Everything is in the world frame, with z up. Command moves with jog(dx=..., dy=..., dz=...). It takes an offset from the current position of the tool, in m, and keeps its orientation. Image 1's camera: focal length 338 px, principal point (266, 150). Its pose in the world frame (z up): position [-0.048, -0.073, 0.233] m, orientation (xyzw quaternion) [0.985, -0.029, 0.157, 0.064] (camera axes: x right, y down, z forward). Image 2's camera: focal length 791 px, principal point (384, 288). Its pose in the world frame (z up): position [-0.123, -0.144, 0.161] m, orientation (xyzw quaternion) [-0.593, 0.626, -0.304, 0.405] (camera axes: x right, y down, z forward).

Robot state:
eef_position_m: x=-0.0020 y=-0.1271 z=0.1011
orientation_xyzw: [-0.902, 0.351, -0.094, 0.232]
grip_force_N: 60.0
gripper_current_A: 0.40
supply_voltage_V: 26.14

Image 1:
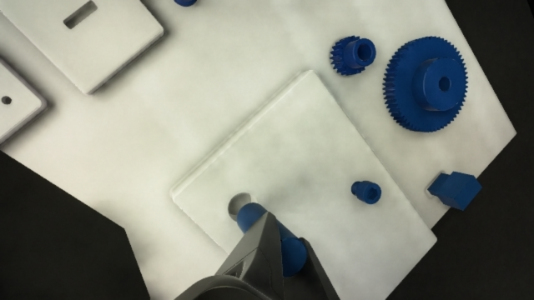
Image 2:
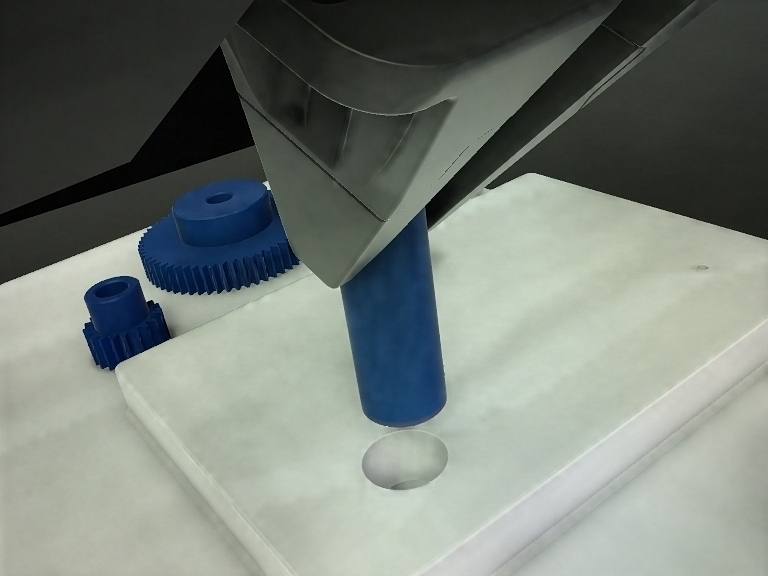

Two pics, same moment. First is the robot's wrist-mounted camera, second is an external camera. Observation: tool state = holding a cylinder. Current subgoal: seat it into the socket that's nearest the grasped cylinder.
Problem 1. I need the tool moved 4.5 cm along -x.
jog(dx=-0.0450, dy=0.0000, dz=0.0000)
